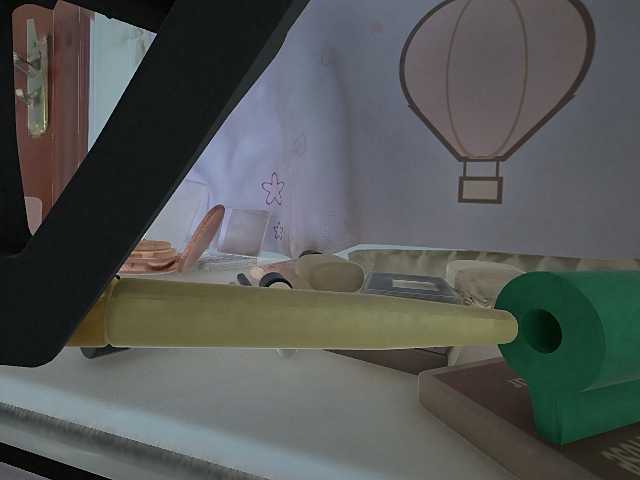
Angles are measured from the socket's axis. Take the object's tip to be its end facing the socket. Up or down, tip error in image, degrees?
Down 6°
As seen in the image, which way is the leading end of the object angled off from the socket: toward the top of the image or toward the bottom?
bottom
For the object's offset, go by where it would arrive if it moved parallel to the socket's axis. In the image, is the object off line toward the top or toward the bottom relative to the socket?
Toward the top
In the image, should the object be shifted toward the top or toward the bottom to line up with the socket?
Toward the bottom
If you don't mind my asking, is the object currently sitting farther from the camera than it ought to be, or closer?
closer
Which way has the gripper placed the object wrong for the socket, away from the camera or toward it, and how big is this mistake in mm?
Toward the camera, 1.6 mm.
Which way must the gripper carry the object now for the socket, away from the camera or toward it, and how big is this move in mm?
Away from the camera, 1.6 mm.
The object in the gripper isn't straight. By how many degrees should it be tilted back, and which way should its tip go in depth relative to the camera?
3°, tip away from the camera
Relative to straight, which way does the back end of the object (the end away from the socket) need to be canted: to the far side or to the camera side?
Camera side
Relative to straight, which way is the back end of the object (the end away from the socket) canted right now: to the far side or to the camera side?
Far side
